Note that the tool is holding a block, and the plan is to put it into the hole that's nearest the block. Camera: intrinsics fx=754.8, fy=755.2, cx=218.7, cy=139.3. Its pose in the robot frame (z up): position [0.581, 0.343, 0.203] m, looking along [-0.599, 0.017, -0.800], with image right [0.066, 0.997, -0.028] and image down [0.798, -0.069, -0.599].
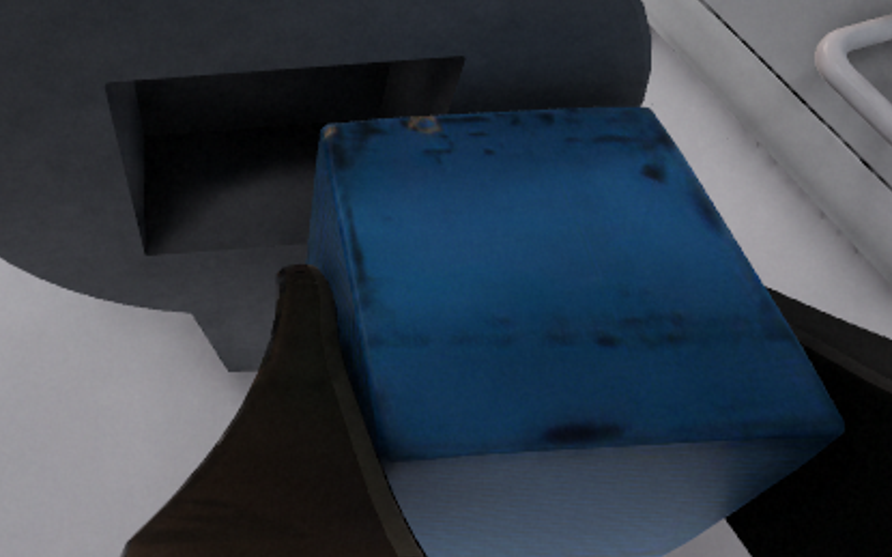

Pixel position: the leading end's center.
(453, 211)
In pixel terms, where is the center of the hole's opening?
(280, 171)
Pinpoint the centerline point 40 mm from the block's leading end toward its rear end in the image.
(527, 443)
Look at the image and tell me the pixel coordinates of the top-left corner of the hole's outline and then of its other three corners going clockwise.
(103, 82), (467, 55), (407, 235), (145, 256)
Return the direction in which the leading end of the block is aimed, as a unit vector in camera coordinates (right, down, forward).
[-0.05, -0.73, 0.68]
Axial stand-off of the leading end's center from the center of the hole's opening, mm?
6.0 mm
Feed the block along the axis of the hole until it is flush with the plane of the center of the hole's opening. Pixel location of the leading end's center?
(444, 182)
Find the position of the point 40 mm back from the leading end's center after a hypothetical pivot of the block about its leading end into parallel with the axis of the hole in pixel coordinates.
(524, 453)
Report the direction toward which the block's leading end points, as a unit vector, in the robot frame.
[-0.99, 0.02, -0.10]
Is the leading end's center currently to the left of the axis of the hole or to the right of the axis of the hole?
Right
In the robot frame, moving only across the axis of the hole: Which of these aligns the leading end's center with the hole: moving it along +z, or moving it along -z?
+z
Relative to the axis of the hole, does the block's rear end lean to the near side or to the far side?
Near side
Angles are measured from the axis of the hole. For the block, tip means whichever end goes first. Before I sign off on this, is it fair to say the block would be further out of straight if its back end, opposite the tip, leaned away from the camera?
No
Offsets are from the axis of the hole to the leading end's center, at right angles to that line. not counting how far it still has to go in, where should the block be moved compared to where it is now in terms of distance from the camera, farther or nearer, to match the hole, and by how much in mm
nearer, 14.1 mm
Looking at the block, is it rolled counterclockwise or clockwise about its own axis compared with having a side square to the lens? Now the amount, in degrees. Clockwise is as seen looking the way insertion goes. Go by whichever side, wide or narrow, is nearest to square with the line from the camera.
Clockwise, 21°
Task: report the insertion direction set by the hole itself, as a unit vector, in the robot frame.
[-1.00, 0.00, 0.00]
